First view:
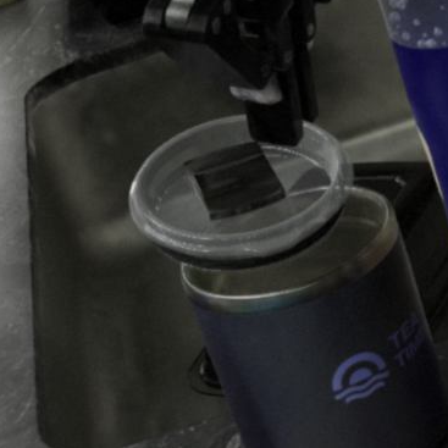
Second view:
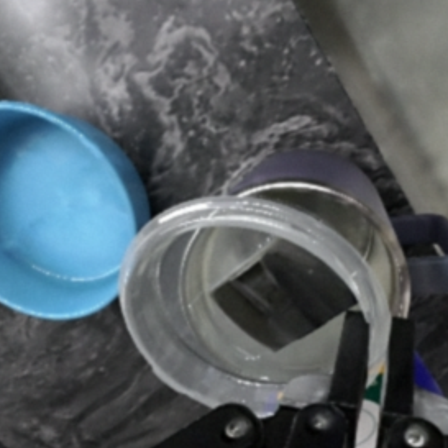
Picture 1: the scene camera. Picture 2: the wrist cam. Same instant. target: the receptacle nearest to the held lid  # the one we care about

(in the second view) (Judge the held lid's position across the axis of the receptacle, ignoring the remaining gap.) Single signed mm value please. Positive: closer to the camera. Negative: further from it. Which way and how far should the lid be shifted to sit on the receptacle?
-4.8
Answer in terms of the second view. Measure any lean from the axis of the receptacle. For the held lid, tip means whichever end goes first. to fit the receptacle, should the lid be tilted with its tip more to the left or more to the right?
left
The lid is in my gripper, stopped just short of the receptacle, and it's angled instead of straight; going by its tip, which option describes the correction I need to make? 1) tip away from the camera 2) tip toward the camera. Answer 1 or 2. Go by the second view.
1
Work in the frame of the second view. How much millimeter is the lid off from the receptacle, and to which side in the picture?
10.7 mm to the left
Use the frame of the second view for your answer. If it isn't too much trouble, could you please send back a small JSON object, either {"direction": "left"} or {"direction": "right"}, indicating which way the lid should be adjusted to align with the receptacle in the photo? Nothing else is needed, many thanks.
{"direction": "right"}
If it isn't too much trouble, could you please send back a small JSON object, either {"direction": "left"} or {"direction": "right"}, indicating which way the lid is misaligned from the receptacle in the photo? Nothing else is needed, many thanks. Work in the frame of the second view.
{"direction": "left"}
